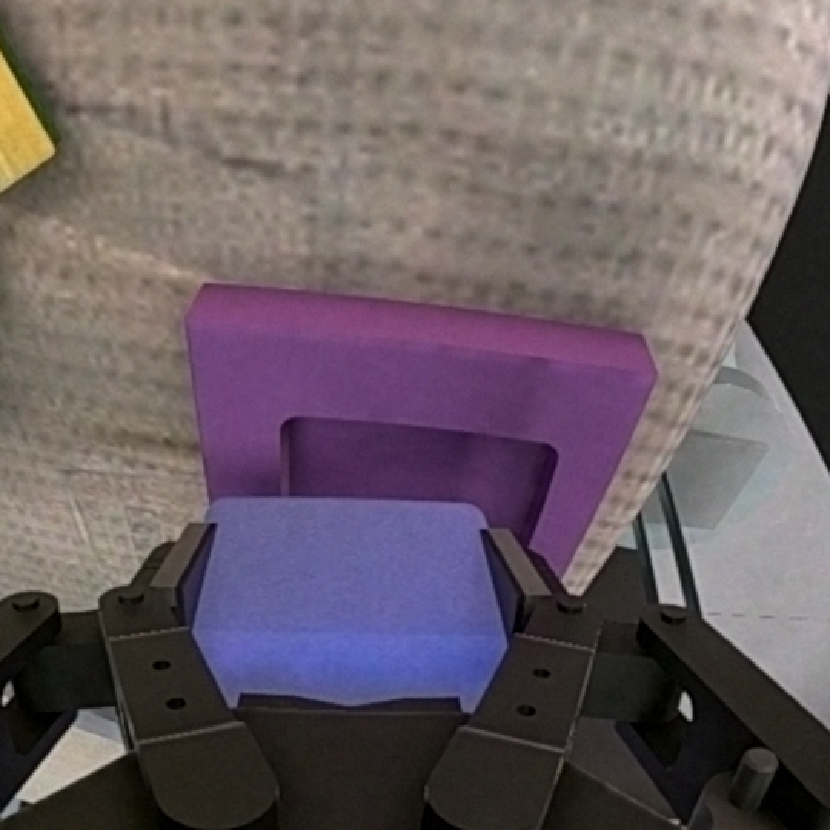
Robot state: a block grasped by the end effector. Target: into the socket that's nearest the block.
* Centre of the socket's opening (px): [409, 520]
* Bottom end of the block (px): [344, 593]
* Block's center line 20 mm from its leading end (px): [343, 648]
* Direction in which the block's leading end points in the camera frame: [0.04, -0.52, 0.85]
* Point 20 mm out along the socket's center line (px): [404, 579]
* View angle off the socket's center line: 50°
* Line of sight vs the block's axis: 46°
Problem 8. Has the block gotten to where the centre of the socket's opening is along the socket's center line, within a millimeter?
No
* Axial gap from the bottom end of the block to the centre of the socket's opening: 18.4 mm
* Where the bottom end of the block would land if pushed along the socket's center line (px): [351, 541]
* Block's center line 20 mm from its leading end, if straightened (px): [334, 655]
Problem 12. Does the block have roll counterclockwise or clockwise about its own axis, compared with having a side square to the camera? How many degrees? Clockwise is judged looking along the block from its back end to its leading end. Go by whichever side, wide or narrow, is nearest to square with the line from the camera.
1° clockwise
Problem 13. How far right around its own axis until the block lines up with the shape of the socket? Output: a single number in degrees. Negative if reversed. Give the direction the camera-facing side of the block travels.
2
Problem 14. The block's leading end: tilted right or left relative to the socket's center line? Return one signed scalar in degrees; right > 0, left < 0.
-6
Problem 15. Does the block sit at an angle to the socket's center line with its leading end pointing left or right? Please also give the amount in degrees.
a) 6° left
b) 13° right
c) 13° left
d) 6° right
a
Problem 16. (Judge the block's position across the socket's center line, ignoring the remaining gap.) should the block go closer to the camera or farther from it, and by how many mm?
closer to the camera, 12.3 mm
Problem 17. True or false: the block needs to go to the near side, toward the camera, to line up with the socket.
True
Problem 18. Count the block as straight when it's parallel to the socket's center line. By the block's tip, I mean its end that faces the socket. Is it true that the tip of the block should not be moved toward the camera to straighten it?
No
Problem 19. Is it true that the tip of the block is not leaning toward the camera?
Yes
